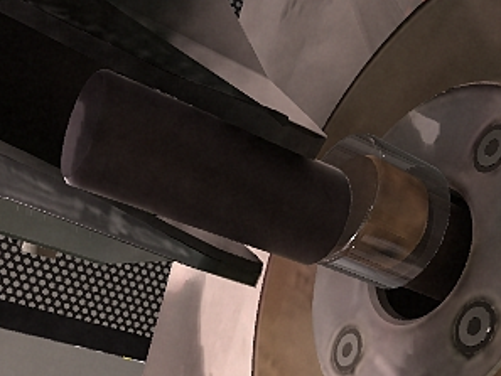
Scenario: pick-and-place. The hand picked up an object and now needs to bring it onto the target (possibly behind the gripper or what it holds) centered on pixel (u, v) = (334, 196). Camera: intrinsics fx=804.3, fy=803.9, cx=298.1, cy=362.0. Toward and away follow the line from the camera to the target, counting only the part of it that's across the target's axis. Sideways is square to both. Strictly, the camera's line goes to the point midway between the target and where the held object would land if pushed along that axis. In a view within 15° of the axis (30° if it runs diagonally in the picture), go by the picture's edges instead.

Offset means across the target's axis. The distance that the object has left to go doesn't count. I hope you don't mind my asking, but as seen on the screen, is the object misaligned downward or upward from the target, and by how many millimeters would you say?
Downward, 4.4 mm
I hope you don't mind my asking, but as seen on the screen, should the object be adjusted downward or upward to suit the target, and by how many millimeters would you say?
Upward, 4.4 mm
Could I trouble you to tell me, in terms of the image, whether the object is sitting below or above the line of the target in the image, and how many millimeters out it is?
Below, 4.4 mm
